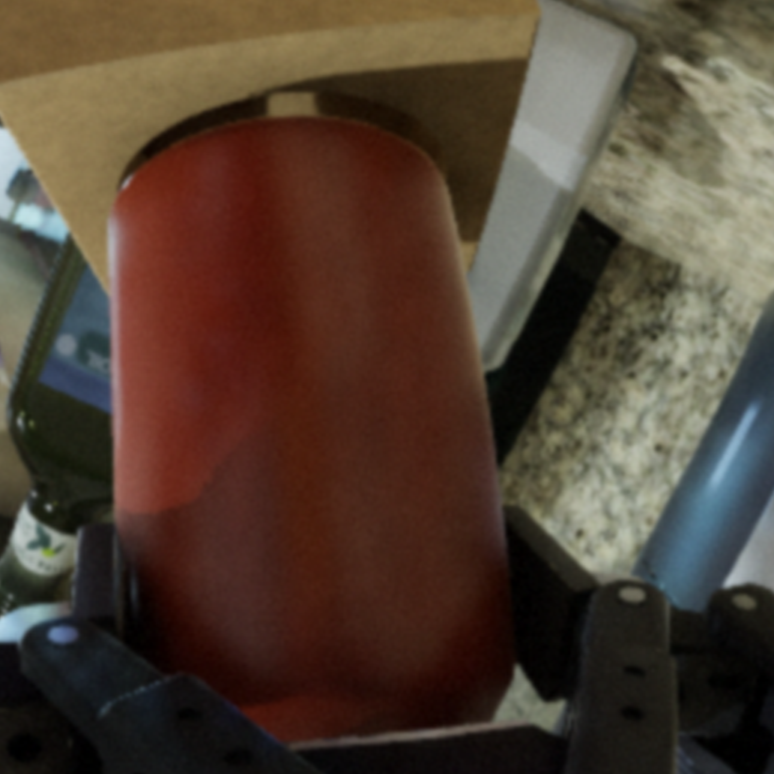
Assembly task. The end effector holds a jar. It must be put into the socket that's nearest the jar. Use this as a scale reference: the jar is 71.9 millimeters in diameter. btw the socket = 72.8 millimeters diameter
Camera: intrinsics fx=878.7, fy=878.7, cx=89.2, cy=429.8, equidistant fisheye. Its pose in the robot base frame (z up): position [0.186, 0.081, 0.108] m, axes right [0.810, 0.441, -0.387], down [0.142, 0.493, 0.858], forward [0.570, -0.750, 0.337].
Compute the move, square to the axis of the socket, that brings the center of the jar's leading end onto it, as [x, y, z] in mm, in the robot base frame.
[4.5, -1.1, 1.1]
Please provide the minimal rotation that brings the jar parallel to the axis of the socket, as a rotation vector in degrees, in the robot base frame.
[0, 1, -1]
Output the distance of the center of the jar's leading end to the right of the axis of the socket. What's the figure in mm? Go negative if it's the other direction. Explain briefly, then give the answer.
Leading end at [277, 207], socket at [283, 193]
Gap along the axis ≈ 5.7 mm
Pushed straight in, it lands at [274, 184]
Its miss has a component of 7.5 px to the left
Scale that way ≈ 4.59 px/mm
Offset = 7.5 / 4.59 = 1.6 mm
Answer: -1.6
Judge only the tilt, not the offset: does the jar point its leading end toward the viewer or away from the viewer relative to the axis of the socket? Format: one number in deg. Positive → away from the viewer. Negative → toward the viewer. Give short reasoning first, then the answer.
If it were straight, the jar would be seen about 60° from end-on
It's seen about 60° from end-on
Its rear end leans 60 - 60 = 0°
Answer: 0
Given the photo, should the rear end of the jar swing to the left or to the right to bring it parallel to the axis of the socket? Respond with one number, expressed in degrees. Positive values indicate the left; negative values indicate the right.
0
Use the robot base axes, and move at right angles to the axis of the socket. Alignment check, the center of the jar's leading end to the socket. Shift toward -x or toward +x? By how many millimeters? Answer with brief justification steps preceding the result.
Move to the right ≈ 1.6 mm, along [0.63, 0.56, -0.54]
Move away from the viewer ≈ 4.5 mm, along [0.78, -0.45, 0.44]
x: 1.6 × 0.63 + 4.5 × 0.78 = 4.5 mm
Answer: 4.5 mm +x
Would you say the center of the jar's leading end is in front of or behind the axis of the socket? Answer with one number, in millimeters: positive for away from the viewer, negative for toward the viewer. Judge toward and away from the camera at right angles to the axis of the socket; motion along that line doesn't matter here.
-4.5
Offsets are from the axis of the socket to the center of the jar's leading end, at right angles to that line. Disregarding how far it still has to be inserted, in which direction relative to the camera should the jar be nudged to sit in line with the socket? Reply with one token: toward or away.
away
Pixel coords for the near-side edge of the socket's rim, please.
[269, 94]
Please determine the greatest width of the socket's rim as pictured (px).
331
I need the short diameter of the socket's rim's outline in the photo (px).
171
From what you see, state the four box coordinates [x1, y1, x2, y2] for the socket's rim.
[116, 92, 446, 267]
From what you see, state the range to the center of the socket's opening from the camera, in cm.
19.5 cm
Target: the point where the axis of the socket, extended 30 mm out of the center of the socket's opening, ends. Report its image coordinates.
[300, 319]
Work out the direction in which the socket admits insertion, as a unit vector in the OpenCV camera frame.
[-0.03, -0.96, 0.28]
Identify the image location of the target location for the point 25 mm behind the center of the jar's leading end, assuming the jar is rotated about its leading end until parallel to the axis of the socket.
[291, 314]
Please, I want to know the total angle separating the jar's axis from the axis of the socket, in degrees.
1
